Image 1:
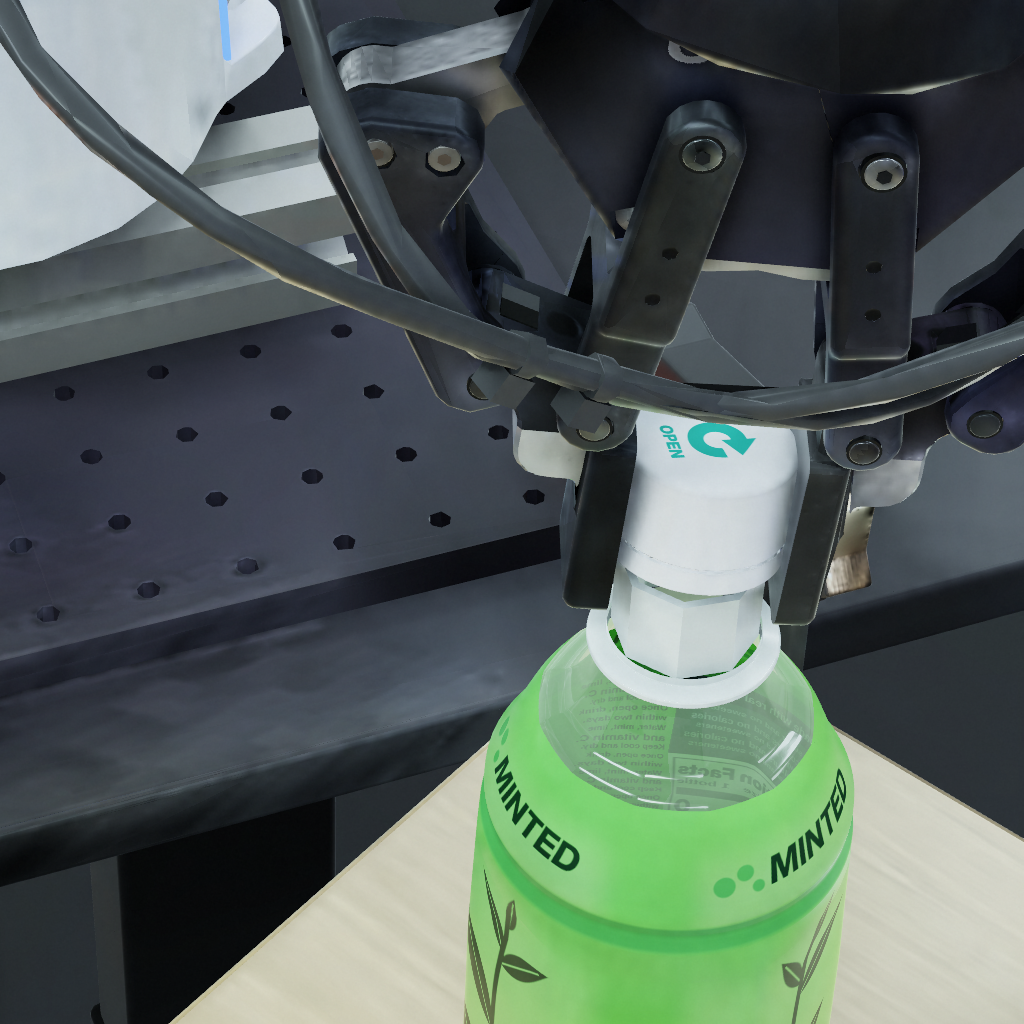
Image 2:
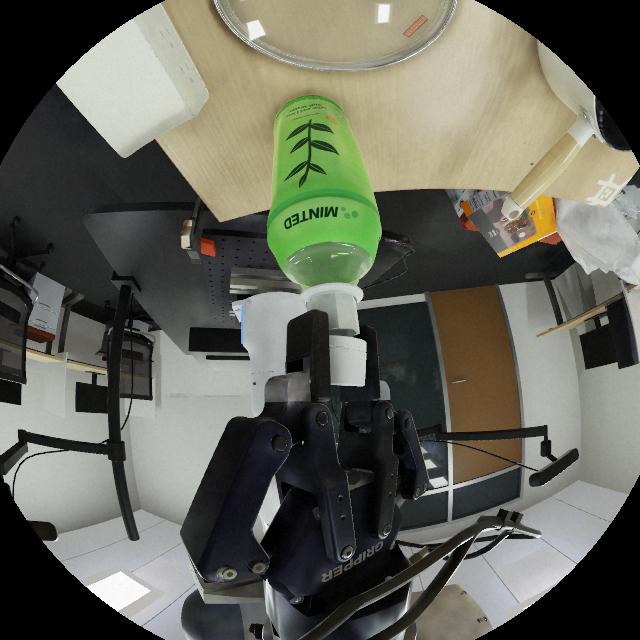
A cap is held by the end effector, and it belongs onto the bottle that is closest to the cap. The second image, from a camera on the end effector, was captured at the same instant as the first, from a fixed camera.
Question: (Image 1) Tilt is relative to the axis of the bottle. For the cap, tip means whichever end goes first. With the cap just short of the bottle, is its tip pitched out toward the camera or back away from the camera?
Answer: Out toward the camera

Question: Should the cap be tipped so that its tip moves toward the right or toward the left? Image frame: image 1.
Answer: Its tip should move toward the right.

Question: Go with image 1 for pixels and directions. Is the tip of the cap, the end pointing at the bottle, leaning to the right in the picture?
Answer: No
